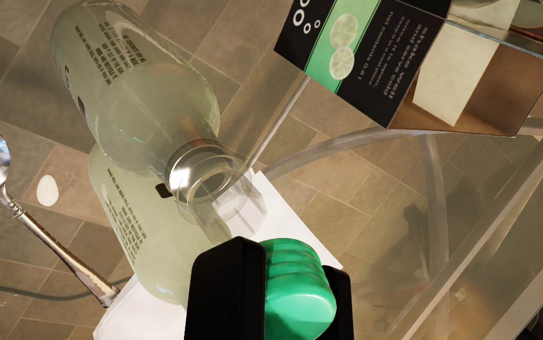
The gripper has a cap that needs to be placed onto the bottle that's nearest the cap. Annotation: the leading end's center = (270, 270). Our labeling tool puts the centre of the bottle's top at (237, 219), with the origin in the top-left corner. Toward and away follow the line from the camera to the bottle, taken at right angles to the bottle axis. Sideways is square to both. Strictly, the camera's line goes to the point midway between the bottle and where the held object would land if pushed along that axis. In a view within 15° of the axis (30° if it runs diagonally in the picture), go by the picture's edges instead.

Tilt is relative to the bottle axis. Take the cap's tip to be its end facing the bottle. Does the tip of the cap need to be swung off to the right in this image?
No.

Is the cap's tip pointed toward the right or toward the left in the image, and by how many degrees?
Toward the right, 16.4°

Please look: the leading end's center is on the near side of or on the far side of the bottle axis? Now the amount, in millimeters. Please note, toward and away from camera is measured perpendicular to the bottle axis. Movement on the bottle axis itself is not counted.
near side, 1 mm

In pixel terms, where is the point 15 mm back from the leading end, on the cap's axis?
(285, 318)

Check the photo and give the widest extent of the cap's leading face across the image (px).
99 px

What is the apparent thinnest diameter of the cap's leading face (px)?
62 px

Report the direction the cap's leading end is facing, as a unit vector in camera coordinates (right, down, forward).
[-0.23, -0.62, 0.75]

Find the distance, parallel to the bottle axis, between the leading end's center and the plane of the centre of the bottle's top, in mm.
23 mm

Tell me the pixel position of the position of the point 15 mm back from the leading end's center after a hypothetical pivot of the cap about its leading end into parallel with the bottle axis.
(301, 310)

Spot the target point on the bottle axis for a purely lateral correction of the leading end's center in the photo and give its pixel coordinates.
(276, 269)
